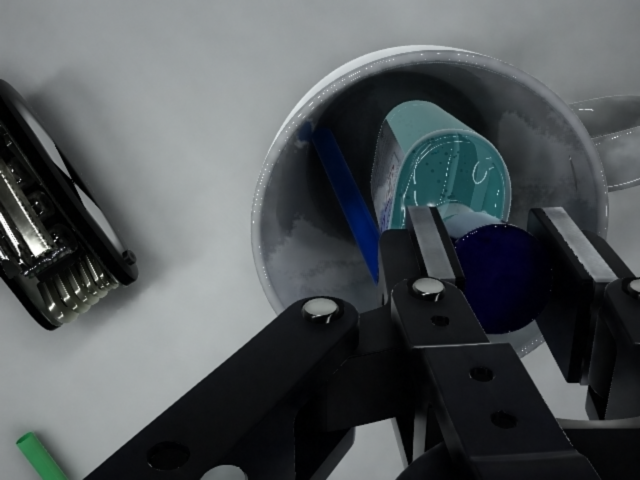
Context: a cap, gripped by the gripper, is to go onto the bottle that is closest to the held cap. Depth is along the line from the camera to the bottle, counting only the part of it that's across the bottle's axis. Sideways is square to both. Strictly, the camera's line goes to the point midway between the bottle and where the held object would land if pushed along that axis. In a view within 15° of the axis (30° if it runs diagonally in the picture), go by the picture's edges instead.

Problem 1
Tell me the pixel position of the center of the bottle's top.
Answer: (453, 232)

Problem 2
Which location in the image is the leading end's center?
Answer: (471, 258)

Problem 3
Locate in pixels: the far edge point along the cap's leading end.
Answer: (494, 297)

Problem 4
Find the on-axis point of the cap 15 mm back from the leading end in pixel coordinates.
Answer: (485, 270)

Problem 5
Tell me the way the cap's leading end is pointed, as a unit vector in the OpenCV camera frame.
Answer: [0.00, -0.14, 0.99]

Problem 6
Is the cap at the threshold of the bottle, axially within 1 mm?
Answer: no

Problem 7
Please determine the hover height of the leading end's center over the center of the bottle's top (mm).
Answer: 17.1

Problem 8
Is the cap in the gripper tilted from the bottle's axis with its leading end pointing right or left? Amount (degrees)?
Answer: 5° left

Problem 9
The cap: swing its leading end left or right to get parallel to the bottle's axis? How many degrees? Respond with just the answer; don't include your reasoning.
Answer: 5° right

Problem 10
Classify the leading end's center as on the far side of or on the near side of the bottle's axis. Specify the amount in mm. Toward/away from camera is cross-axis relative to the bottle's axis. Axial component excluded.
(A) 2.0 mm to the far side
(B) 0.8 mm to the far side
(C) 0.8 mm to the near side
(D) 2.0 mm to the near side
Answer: A

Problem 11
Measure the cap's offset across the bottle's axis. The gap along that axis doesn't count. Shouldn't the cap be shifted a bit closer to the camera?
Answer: Yes

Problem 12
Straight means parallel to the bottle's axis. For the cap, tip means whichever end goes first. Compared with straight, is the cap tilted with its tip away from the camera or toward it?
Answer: It's tilted with its tip away from the camera.

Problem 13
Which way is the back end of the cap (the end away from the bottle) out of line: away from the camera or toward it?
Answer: Toward it
